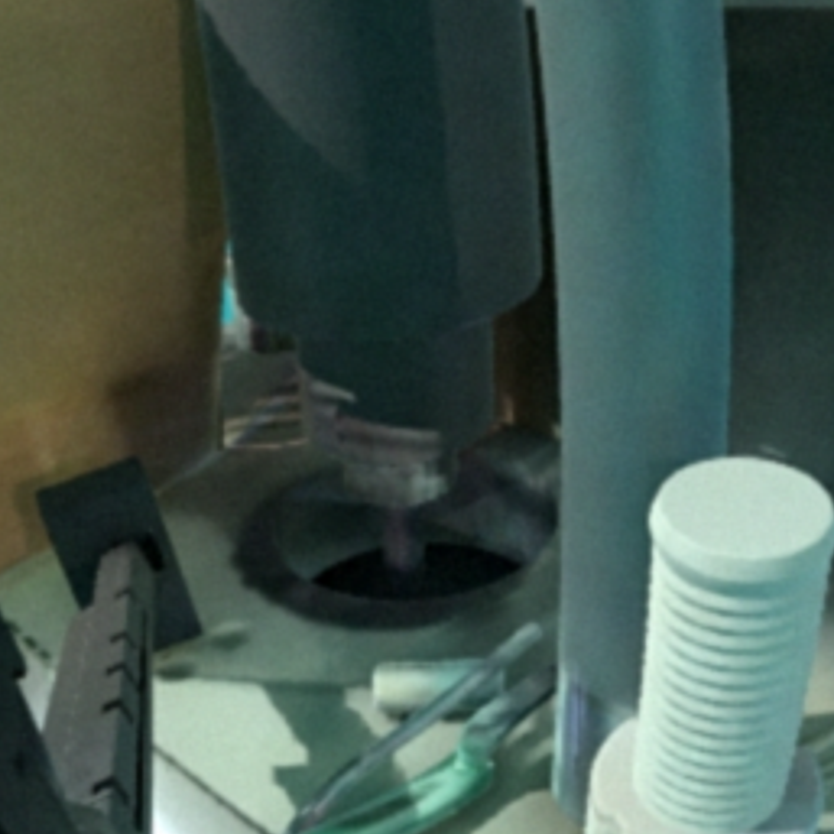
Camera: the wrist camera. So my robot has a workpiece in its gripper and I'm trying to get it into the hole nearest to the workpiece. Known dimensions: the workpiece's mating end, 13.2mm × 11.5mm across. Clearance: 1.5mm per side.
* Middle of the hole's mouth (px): (138, 556)
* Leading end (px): (127, 565)
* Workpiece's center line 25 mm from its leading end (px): (125, 588)
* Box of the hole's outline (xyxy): [109, 529, 166, 584]
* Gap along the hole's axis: 0.91 cm
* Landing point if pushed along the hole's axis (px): (122, 551)
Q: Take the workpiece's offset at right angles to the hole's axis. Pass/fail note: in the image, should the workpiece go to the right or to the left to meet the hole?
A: To the right
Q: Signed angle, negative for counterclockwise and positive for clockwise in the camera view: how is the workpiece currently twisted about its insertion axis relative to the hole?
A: -12.4°
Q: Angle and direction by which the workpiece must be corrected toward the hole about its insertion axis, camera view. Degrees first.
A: 12.4° clockwise
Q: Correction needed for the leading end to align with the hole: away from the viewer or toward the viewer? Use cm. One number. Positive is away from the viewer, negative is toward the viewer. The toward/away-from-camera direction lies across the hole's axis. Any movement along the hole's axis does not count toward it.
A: 0.41
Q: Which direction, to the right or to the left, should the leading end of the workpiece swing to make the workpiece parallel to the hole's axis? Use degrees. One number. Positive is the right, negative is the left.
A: -6.4
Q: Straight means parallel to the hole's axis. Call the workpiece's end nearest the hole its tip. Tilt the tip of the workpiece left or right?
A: Left
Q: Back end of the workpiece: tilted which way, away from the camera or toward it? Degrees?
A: Toward the camera, 18.4°
